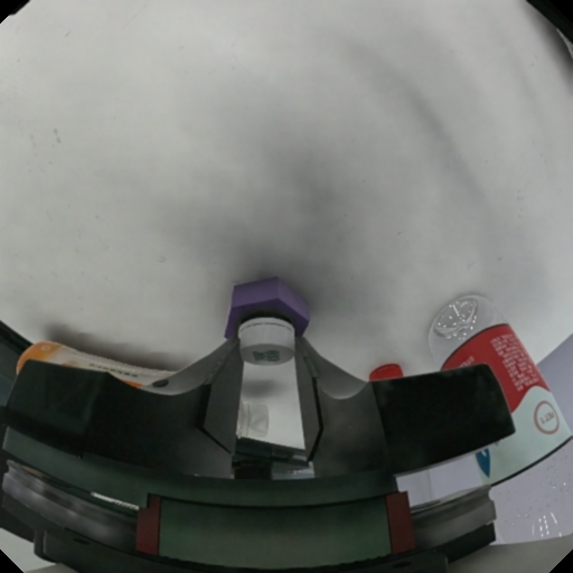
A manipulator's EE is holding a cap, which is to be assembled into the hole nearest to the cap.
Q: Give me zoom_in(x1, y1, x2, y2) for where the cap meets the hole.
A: zoom_in(210, 250, 330, 370)
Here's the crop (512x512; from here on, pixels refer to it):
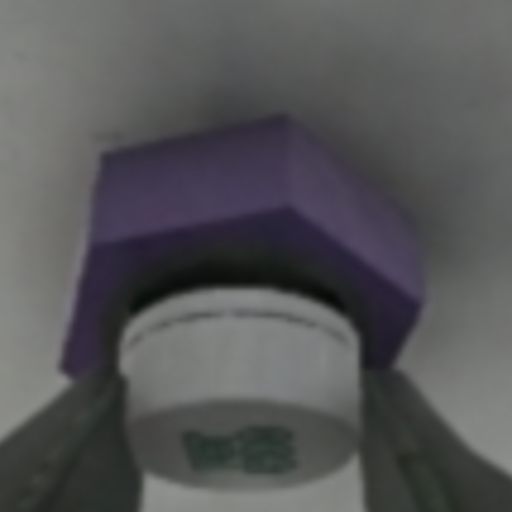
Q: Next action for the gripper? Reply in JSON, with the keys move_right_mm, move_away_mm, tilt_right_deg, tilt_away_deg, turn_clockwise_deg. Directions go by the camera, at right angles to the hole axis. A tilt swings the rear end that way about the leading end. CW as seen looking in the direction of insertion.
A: {"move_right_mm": -0.4, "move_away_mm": 3.3, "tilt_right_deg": 0, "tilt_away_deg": -13, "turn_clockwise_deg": 0}
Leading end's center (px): [240, 348]
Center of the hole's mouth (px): [237, 342]
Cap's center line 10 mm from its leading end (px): [239, 418]
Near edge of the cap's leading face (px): [240, 288]
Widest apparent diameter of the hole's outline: 234 px
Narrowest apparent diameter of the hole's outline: 155 px
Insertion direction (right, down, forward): [-0.05, -0.63, 0.78]
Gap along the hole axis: 4.1 mm
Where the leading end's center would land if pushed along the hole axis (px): [240, 325]
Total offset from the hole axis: 3.3 mm
